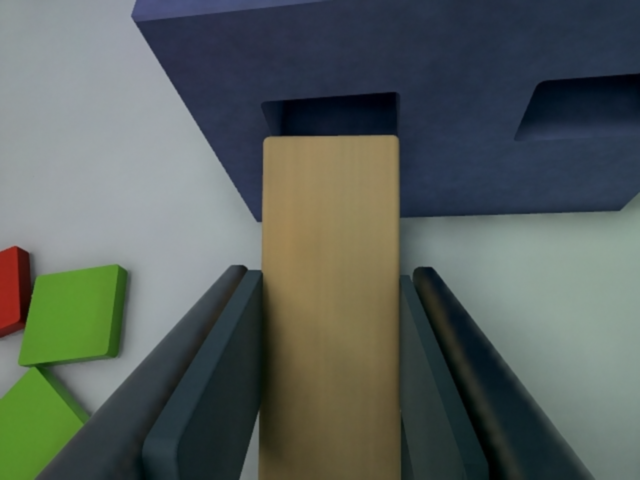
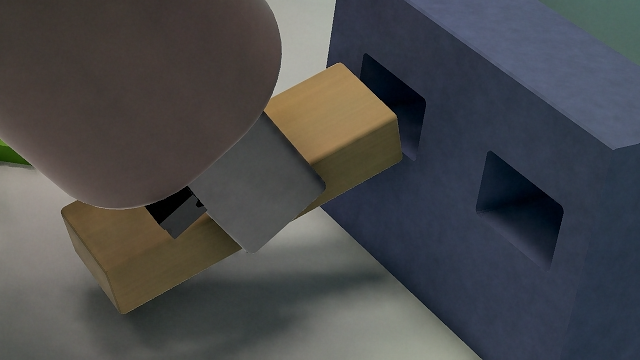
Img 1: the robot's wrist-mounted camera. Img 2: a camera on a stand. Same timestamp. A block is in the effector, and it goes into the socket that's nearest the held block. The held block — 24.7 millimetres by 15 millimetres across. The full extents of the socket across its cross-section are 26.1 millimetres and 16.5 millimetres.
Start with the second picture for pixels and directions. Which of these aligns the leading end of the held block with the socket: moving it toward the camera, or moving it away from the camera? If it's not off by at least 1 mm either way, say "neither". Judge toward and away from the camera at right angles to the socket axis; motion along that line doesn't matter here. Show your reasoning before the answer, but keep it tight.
The second picture: leading end at (372,109), socket at (389,106)
The first picture: leading end at (331,146), socket at (333,126)
Let g be the gap along the axis, d the offset away from the second picture's camera, and s the offset downward in the second picture
s ≈ 0.1 mm
In the second picture it looks 4.0 mm out along the axis: 0.83 g + 0.56 d = 4.0
In the first picture it looks -0.1 mm across the axis (right is positive): -0.75 d + 0.66 s = -0.1
Solving: g = 4.7 mm, d = 0.2 mm
Final answer: neither
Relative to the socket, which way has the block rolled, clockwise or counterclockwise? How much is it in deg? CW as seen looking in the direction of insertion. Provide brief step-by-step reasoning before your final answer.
Across its leading end, its midline runs from (344,82) to (401,138)
Matched to the socket, that would run from (345,85) to (401,134)
So it's rolled about 5° clockwise
Final answer: Clockwise, 5 deg
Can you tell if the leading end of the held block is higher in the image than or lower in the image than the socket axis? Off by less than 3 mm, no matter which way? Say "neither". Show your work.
Leading end at (372,109), socket at (389,106)
Gap along the axis ≈ 4.7 mm
Pushed straight in, it lands at (388,106)
Its miss has a component of 0.3 px down in the image
Scale that way ≈ 4.25 px/mm
Offset = 0.3 / 4.25 = 0.1 mm
Final answer: neither
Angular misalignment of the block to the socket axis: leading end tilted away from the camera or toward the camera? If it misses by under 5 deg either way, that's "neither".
Toward
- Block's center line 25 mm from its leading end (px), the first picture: (331,273)
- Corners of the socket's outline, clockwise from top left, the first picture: (259,101), (400,91), (398,148), (279,154)
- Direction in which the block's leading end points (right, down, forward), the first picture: [0.01, -1.00, 0.06]
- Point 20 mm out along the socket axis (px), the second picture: (318,119)
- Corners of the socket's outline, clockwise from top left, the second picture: (364,51), (427,100), (415,162), (354,111)
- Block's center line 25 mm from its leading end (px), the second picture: (282,158)
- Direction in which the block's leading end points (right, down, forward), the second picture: [0.84, -0.46, 0.28]
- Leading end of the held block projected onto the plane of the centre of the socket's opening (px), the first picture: (332,127)
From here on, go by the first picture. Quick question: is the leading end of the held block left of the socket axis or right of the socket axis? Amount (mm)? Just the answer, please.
Left, 0.1 mm
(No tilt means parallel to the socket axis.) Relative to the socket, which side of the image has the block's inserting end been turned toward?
Left
